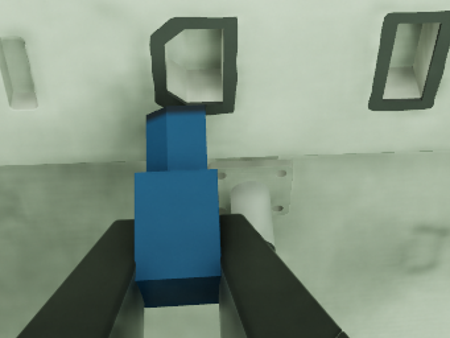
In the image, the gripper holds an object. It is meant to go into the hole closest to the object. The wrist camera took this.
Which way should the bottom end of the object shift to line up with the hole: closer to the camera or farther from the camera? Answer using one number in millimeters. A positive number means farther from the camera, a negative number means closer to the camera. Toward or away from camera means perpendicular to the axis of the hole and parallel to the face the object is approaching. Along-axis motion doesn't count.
0.3

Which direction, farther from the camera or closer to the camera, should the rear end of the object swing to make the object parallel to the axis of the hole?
closer

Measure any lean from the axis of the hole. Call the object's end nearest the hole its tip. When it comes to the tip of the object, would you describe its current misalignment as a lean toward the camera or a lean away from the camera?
Toward

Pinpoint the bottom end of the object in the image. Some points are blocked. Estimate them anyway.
[176, 127]

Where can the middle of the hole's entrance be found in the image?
[194, 68]

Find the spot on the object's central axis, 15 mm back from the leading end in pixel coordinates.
[179, 221]

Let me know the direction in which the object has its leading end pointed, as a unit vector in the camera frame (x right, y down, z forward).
[-0.07, -0.90, 0.42]

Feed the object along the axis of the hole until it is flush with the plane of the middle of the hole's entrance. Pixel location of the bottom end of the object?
[176, 67]

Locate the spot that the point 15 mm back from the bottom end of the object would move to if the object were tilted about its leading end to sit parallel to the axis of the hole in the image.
[177, 207]
